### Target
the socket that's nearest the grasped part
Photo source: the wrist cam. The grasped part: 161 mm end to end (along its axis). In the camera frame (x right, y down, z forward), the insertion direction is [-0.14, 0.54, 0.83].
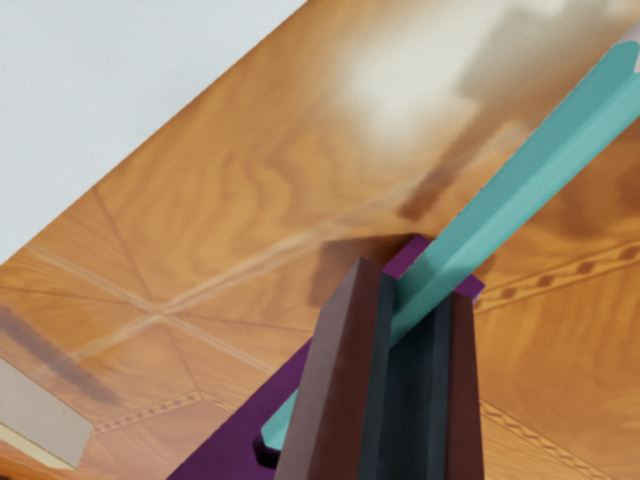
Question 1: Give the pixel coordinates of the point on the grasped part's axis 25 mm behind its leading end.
[308, 401]
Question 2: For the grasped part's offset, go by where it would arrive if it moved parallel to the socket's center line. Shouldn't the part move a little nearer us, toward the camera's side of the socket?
No
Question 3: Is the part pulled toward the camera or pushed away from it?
pulled
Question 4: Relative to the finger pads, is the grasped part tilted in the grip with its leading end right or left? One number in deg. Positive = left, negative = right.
0
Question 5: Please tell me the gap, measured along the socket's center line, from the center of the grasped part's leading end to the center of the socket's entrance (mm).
20
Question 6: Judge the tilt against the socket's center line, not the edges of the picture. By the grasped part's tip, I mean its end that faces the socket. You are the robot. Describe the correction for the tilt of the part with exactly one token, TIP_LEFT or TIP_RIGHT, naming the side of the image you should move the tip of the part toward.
TIP_RIGHT
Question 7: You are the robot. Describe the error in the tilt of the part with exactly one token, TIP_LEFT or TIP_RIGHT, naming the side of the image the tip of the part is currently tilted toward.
TIP_LEFT
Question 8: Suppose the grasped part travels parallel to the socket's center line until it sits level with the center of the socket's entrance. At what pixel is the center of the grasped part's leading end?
[270, 456]
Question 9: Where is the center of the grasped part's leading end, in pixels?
[275, 434]
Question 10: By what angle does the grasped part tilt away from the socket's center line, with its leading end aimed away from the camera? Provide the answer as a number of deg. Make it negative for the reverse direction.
-4
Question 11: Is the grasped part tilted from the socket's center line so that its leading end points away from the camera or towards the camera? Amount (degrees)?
4° towards
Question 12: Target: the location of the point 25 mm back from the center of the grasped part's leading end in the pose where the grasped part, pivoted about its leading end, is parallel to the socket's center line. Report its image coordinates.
[284, 401]
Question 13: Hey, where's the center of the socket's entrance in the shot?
[274, 448]
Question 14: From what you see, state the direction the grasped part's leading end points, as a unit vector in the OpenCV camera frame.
[-0.36, 0.53, 0.77]
